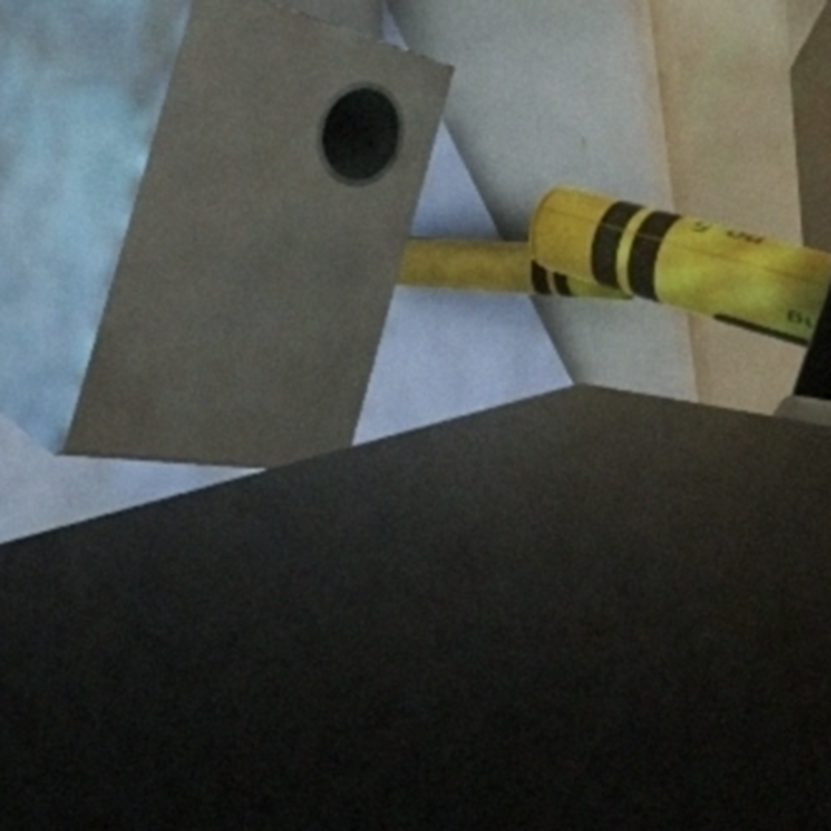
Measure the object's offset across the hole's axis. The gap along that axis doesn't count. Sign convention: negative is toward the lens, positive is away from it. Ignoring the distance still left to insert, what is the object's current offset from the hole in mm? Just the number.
11.7

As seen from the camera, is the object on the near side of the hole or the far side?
far

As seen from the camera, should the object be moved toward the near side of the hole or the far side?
near

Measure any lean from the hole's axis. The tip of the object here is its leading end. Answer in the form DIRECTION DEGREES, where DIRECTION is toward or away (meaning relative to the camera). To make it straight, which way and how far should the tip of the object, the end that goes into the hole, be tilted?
away 13.3

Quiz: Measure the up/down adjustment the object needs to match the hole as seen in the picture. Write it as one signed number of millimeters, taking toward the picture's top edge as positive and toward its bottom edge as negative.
+3.9 mm

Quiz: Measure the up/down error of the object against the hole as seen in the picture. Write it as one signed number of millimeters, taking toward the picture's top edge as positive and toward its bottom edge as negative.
-3.9 mm
